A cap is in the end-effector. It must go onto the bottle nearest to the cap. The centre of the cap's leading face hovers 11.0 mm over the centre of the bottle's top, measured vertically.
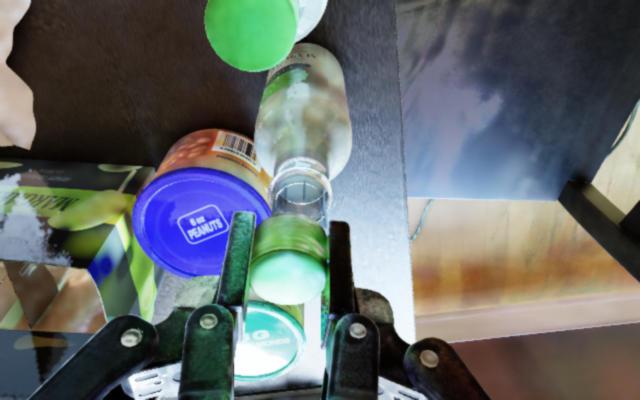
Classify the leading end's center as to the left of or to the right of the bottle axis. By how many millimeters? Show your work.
Leading end at (289, 241), bottle at (299, 222)
Gap along the axis ≈ 11.0 mm
Pushed straight on, it lands at (291, 222)
Its miss has a component of 8.3 px left
Scale that way ≈ 2.76 px/mm
Offset = 8.3 / 2.76 = 3.0 mm
Answer: left, 3.0 mm
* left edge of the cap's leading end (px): (252, 239)
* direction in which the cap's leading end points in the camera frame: [-0.01, -0.60, 0.80]
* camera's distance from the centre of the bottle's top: 16.9 cm
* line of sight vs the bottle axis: 36 deg
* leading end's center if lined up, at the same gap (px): (298, 241)
